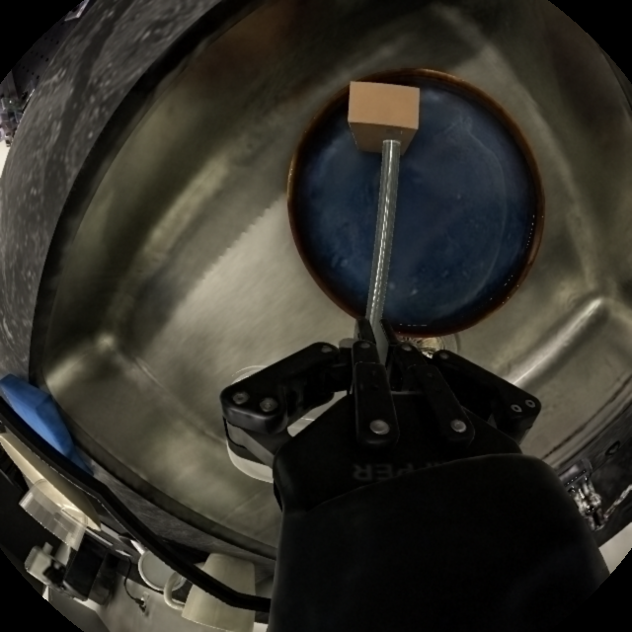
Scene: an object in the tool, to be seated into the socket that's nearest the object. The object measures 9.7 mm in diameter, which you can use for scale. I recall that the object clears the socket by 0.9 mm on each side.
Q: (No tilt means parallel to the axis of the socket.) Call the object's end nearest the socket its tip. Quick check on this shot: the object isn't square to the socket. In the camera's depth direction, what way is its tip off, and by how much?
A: Away from the camera, 5°

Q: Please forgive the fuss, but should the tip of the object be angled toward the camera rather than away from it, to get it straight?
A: Yes
